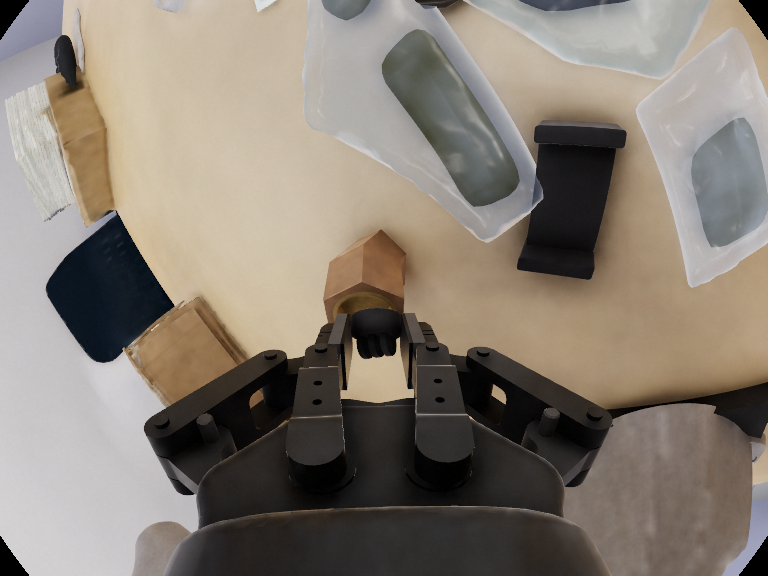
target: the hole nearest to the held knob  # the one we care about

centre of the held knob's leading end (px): x=376, y=317
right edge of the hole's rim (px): x=392, y=315
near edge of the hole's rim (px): x=364, y=294
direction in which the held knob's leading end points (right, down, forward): [-0.02, -0.89, 0.45]
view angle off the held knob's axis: 69°
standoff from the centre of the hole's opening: 9 mm
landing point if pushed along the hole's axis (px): x=376, y=305
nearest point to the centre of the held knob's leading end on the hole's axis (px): x=364, y=327
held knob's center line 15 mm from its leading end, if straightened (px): x=376, y=340
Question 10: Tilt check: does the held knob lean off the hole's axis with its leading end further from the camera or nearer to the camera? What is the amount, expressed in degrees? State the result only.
21° nearer
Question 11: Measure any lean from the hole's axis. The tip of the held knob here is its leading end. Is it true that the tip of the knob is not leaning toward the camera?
No
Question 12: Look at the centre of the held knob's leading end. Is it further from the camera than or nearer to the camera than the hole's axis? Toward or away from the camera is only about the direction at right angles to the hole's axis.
nearer
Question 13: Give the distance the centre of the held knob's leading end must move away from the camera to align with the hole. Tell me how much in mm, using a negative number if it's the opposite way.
8
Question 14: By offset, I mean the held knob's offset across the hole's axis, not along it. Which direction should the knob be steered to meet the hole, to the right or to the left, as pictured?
It should be steered to the left.
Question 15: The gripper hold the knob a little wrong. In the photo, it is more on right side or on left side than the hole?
Right side
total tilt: 21°
